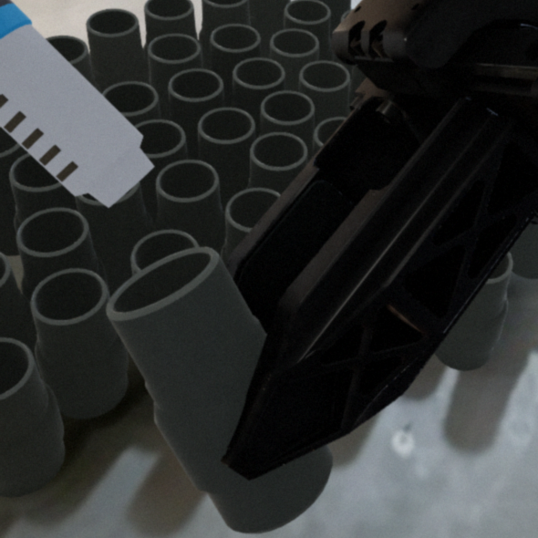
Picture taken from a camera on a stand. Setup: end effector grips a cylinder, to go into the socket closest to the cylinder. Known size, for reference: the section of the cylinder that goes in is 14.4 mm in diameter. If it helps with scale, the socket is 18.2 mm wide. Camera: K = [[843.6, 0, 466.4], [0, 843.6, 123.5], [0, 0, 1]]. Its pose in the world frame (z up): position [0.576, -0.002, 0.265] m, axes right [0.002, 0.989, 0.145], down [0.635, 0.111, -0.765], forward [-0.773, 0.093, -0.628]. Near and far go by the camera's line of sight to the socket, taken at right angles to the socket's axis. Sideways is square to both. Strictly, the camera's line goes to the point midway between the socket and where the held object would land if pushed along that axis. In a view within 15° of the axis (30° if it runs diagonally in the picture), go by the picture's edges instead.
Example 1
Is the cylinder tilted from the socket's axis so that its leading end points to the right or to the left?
right

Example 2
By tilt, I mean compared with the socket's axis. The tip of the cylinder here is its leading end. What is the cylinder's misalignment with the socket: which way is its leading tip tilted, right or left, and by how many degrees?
Right, 15 degrees

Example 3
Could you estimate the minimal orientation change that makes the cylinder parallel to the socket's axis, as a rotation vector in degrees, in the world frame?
[-19, 3, -5]

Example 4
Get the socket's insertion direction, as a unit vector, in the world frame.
[0.30, 0.48, -0.82]

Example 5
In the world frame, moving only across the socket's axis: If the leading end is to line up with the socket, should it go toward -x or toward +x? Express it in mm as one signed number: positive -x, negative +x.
+0.3

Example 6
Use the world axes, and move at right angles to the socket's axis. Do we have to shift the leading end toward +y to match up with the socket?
no

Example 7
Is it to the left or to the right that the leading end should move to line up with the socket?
left

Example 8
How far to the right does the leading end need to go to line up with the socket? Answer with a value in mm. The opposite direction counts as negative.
-3.4

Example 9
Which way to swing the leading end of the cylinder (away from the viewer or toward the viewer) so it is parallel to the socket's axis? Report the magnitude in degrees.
away, 12°

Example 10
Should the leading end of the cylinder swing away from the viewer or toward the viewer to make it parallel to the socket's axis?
away

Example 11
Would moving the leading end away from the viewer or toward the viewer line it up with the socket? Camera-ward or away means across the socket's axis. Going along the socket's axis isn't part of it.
away

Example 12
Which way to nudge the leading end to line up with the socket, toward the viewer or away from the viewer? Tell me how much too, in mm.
away, 3.0 mm

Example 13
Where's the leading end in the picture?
(131, 186)

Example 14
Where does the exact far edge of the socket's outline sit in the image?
(153, 264)

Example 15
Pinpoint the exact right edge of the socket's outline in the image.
(209, 251)

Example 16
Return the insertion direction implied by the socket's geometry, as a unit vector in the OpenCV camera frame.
[0.36, 0.87, 0.33]

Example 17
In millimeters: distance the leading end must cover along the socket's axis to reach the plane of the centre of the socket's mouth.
18.1 mm

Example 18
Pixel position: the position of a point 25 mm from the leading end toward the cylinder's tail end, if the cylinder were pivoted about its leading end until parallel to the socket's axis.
(54, 53)

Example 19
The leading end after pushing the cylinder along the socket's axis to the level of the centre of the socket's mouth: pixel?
(182, 273)

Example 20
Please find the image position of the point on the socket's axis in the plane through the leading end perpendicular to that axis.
(110, 193)
